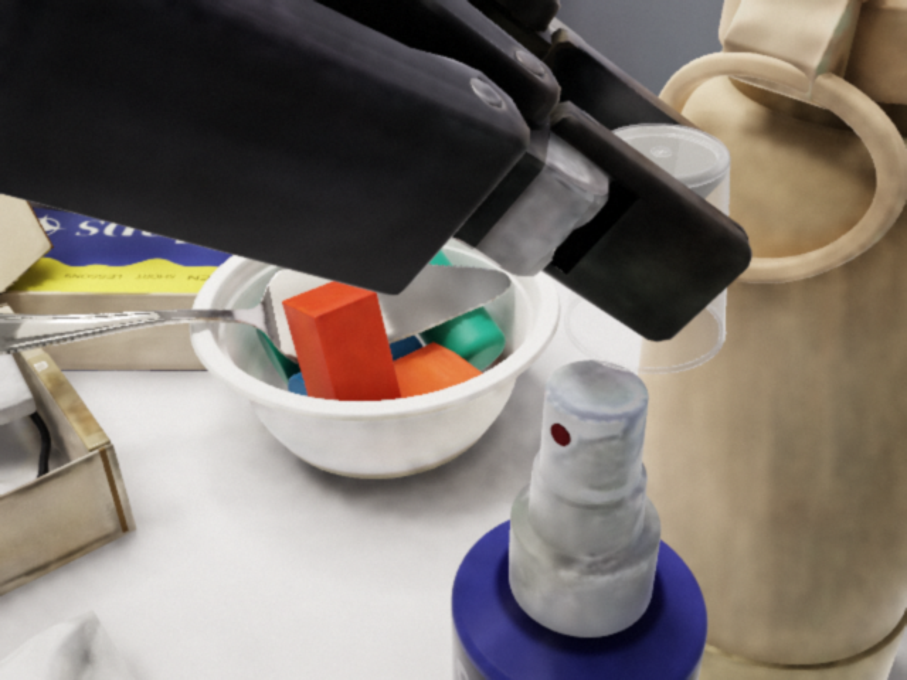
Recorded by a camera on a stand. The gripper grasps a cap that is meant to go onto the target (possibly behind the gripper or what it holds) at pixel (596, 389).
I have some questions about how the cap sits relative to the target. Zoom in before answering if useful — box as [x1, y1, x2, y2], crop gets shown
[420, 90, 890, 560]
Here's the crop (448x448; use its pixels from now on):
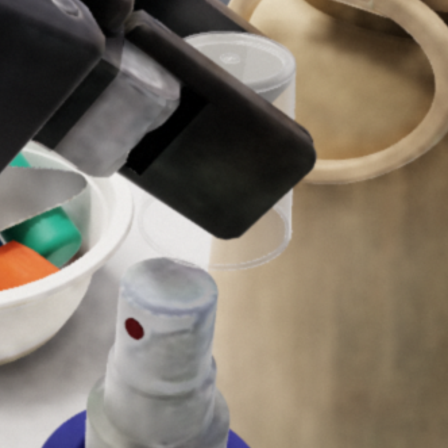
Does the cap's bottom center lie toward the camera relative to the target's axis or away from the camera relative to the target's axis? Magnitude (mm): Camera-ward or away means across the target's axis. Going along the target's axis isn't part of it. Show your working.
Bottom at (213, 225), target at (168, 285)
Gap along the axis ≈ 6.2 mm
Pushed straight on, it lands at (210, 253)
Its miss has a component of 35.9 px away from the camera
Scale that way ≈ 3.3 px/mm
Offset = 35.9 / 3.3 = 10.9 mm
Answer: away, 10.9 mm
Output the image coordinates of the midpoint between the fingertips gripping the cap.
(265, 148)
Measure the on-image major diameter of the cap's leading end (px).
154 px
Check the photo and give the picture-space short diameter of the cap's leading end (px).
86 px
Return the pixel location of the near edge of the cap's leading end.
(210, 271)
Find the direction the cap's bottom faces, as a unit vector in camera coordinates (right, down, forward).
[0.02, 0.82, 0.58]
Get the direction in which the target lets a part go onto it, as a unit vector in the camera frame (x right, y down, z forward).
[0.01, 0.82, 0.58]
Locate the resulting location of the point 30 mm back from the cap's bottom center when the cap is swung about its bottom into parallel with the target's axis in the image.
(231, 73)
